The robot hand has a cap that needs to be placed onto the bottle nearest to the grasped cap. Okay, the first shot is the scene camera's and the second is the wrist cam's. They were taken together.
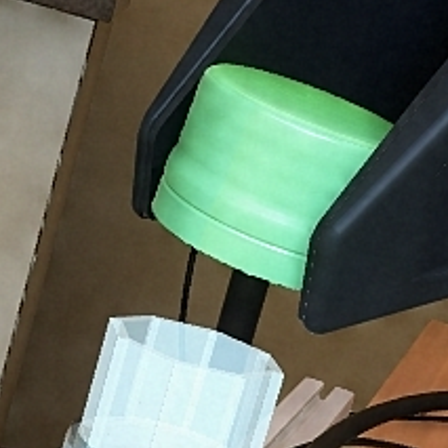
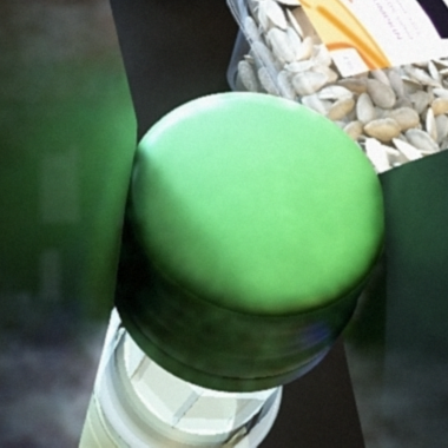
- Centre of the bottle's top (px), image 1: [196, 345]
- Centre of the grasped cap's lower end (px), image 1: [261, 245]
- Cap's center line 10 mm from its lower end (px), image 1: [294, 162]
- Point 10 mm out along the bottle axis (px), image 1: [220, 261]
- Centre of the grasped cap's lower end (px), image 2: [230, 275]
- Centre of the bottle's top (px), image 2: [229, 317]
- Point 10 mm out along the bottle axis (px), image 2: [254, 282]
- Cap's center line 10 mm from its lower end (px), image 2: [247, 228]
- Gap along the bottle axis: 13 mm
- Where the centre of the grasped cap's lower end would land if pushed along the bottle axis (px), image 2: [197, 322]
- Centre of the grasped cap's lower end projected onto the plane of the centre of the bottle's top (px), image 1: [228, 357]
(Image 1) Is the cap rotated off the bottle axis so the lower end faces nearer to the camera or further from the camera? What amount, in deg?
Further, 6°
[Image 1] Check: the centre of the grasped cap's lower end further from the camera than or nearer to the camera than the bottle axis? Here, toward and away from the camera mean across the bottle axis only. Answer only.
Nearer
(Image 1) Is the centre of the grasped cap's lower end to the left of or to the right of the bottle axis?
Right
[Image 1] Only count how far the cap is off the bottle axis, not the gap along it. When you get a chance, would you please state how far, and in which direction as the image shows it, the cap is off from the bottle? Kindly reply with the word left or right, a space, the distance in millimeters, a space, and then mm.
right 4 mm
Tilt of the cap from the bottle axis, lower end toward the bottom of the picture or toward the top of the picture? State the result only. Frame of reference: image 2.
Down
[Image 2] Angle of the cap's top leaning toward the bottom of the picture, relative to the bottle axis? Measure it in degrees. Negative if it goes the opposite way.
-2
